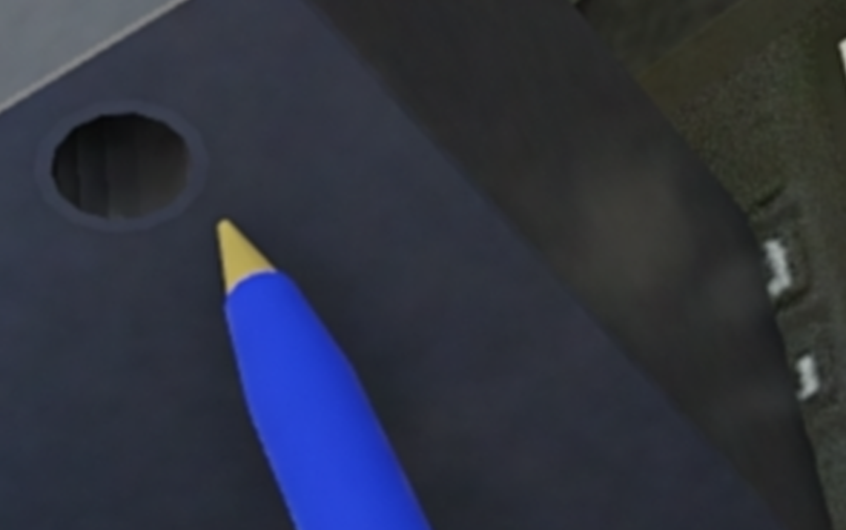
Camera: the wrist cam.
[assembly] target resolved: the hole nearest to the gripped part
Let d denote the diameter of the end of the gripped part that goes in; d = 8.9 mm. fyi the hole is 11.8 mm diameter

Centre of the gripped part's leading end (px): (224, 225)
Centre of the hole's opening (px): (121, 166)
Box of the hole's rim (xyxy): [51, 112, 191, 219]
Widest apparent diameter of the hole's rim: 140 px
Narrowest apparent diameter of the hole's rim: 106 px
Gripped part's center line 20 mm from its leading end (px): (292, 378)
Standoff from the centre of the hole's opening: 10.3 mm
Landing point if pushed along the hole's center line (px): (216, 143)
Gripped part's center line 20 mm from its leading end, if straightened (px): (242, 398)

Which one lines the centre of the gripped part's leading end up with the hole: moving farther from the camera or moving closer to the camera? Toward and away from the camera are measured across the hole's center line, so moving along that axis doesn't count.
Farther

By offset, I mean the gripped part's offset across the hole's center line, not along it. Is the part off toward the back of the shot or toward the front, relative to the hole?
Toward the front

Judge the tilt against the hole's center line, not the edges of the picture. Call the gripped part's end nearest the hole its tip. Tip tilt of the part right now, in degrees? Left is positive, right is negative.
+11°

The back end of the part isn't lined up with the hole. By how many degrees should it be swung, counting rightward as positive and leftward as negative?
-11°

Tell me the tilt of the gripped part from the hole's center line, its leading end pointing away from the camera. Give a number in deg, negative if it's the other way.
4

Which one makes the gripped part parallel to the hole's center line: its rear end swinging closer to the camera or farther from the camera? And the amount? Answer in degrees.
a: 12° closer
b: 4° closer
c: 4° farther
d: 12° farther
c

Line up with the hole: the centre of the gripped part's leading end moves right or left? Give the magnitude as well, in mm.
8.0 mm left

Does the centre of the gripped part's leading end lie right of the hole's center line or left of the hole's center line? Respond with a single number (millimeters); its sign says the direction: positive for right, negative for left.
8.0
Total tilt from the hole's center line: 12°
